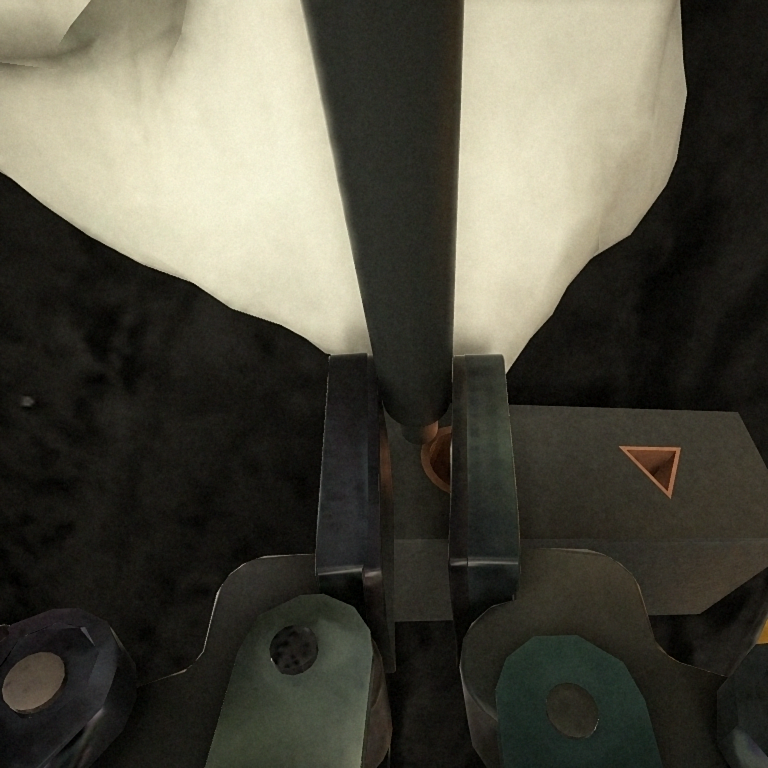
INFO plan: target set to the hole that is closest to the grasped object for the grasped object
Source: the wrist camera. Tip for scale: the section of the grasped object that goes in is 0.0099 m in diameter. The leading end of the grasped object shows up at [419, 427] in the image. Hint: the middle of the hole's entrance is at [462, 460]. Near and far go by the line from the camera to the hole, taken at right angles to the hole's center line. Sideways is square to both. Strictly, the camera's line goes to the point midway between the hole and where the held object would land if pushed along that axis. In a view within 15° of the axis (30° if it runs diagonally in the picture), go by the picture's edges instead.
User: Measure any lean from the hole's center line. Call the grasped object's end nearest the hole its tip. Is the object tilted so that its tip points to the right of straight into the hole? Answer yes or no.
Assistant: yes
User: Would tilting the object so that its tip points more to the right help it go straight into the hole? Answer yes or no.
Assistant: no
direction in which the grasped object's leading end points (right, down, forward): [0.08, 0.42, 0.90]
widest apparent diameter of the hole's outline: 69 px
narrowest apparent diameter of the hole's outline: 54 px
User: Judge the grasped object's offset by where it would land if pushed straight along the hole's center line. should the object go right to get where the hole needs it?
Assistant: yes
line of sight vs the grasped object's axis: 21°
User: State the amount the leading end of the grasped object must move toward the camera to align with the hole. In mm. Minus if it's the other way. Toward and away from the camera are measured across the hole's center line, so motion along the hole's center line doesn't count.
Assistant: 0.0
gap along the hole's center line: 4.0 mm
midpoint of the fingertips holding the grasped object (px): [426, 397]
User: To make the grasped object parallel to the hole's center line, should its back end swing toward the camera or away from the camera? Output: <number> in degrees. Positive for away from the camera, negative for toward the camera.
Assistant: 18
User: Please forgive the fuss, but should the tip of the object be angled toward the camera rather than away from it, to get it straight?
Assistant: Yes
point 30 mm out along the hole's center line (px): [518, 336]
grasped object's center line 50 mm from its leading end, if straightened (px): [511, 149]
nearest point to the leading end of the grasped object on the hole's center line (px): [468, 446]
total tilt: 20°
